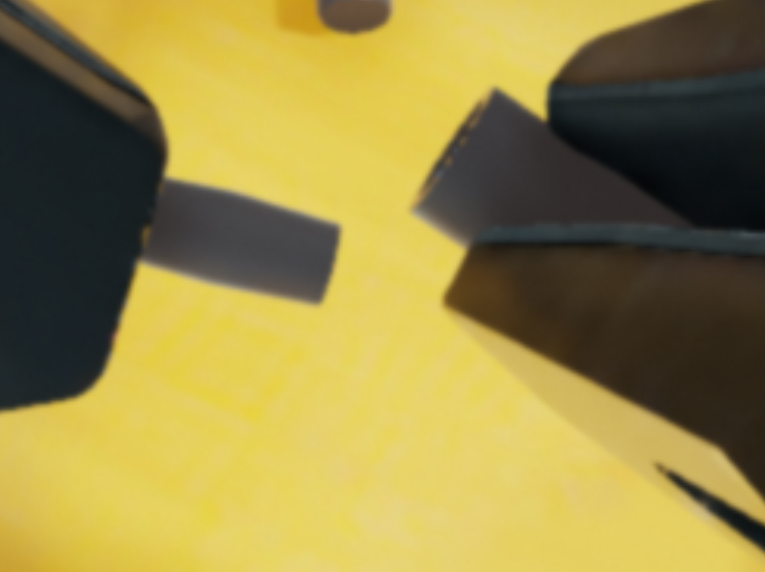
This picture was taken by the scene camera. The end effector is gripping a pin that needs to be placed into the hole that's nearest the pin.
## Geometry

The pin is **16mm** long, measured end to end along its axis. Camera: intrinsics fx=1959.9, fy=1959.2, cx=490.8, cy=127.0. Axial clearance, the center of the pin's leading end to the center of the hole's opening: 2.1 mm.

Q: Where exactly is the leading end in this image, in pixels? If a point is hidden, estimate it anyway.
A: [329, 265]

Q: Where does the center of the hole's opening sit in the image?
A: [451, 148]

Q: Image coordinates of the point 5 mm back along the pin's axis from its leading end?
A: [239, 242]

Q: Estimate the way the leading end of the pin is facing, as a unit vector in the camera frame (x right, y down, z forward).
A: [0.95, 0.26, 0.17]

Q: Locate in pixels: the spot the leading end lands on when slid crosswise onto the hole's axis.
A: [419, 127]

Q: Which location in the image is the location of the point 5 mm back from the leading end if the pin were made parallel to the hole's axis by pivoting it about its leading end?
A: [251, 213]

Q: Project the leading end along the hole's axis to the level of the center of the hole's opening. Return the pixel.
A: [361, 286]

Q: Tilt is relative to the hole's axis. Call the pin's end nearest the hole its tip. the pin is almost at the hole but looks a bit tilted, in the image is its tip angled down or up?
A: its tip is angled up.

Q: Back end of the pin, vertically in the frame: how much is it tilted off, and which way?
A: 19°, down

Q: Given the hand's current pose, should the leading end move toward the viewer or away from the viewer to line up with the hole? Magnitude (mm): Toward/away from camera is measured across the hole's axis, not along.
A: away, 1.7 mm

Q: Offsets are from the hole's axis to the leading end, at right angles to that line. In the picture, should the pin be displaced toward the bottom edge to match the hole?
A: No

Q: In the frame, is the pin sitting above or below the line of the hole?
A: Below

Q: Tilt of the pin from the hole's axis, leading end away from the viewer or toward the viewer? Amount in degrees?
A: away, 5°

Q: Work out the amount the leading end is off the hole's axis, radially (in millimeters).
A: 9.1 mm
